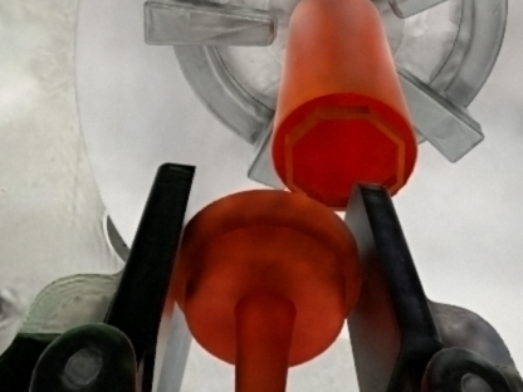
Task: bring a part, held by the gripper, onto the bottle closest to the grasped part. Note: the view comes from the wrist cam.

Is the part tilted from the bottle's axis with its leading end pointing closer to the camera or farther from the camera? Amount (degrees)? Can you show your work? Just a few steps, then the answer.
If it were straight, the part would be seen about 47° from end-on
It's seen about 45° from end-on
Its back end leans 47 - 45 = 2° closer to the camera, so its leading end points farther from the camera
=> farther, 2°
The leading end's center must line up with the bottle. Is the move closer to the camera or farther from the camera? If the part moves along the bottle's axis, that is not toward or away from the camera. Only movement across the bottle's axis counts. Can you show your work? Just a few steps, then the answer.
Leading end at [266, 261], bottle at [344, 165]
Gap along the axis ≈ 25.2 mm
Pushed straight on, it lands at [275, 177]
Its miss has a component of 13.8 px farther from the camera
Scale that way ≈ 3.49 px/mm
Offset = 13.8 / 3.49 = 4.0 mm
=> closer
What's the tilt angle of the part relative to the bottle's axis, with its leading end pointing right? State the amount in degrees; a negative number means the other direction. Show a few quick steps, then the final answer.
Leading end at [266, 261]
20 mm back along its center line: [266, 361]
If it were straight, that would be at [256, 362]
The difference has a component of 9.4 px right
At about 6.38 px/mm, that's 9.4 / 6.38 = 1.5 mm
Its back end leans asin(1.5 / 20) = 4° that way, so its leading end points left
=> -4
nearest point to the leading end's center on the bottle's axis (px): [352, 248]
